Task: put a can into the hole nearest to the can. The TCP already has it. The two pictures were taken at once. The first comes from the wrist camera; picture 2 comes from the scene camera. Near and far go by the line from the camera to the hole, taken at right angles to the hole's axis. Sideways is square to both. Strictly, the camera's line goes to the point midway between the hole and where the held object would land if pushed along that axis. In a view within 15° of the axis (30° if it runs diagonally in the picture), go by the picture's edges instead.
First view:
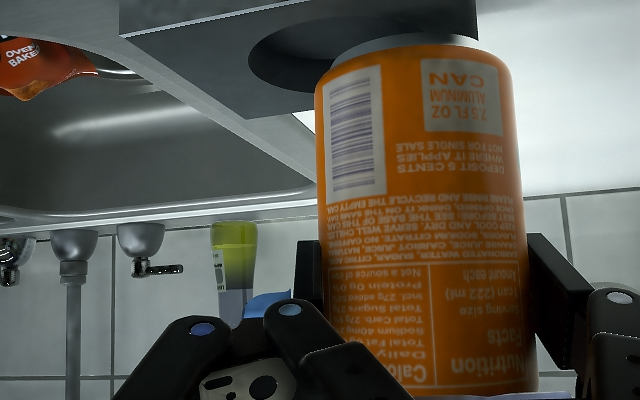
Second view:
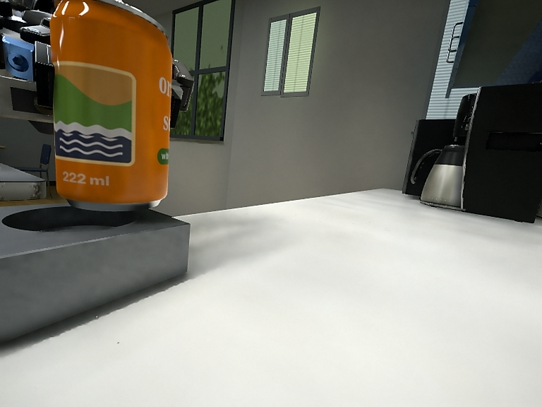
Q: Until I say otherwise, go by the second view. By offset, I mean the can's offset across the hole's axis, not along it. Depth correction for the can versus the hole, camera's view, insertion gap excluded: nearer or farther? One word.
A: nearer
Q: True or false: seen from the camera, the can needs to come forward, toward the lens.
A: True
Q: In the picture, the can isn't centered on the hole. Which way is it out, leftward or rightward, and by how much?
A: Rightward, 19.0 mm
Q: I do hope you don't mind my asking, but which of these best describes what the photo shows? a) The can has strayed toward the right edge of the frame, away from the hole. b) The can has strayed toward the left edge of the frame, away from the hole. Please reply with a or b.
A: a
